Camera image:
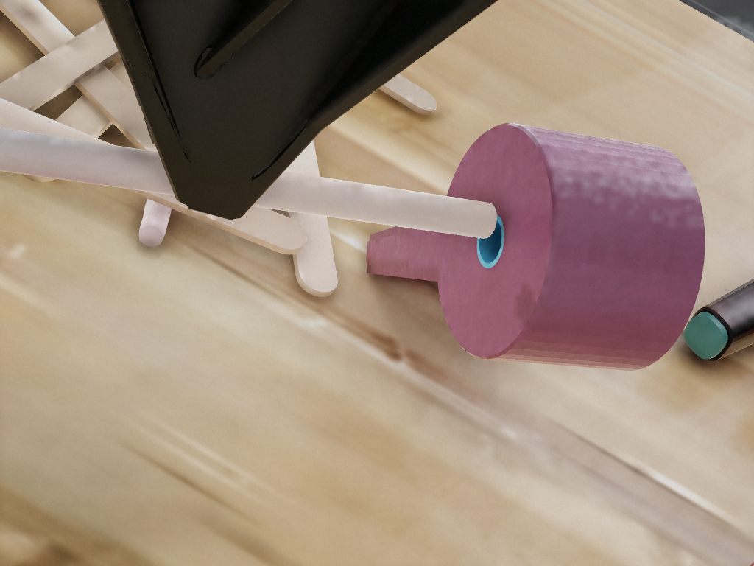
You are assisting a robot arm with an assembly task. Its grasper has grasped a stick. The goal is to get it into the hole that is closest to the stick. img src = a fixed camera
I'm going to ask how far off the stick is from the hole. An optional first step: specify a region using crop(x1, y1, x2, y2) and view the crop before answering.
crop(330, 90, 540, 300)
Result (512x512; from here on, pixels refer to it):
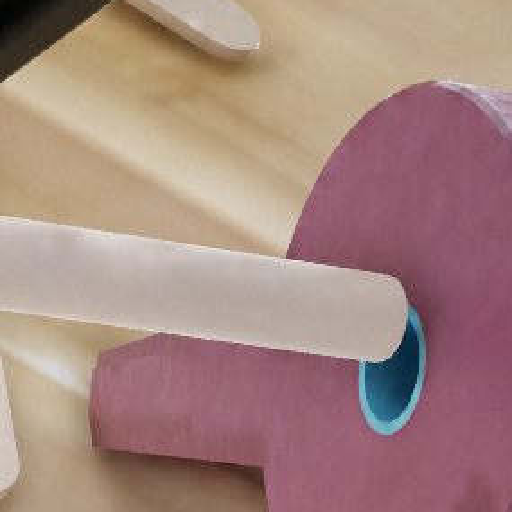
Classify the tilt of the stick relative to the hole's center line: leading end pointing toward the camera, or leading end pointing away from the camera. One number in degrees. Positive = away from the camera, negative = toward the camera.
2
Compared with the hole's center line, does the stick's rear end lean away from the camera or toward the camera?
Toward
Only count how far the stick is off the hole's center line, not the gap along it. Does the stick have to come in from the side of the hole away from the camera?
No
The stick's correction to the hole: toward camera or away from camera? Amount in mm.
Away from camera, 3.4 mm.
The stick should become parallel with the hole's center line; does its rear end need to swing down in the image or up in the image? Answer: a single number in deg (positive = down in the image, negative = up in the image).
1
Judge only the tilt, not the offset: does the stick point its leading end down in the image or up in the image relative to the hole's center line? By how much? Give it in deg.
1° down
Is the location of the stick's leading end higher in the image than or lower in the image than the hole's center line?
Higher
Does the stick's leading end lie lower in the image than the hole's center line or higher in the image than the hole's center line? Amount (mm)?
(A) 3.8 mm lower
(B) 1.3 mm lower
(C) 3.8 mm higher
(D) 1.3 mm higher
C
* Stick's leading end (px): [386, 319]
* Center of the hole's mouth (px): [391, 367]
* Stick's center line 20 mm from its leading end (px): [164, 286]
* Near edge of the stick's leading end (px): [409, 321]
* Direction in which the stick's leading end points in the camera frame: [0.89, 0.11, 0.44]
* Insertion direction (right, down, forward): [0.91, 0.09, 0.41]
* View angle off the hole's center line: 61°
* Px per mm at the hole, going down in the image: 12.4
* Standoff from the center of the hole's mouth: 2.9 mm
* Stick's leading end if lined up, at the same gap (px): [360, 363]
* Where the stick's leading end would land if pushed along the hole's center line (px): [418, 323]
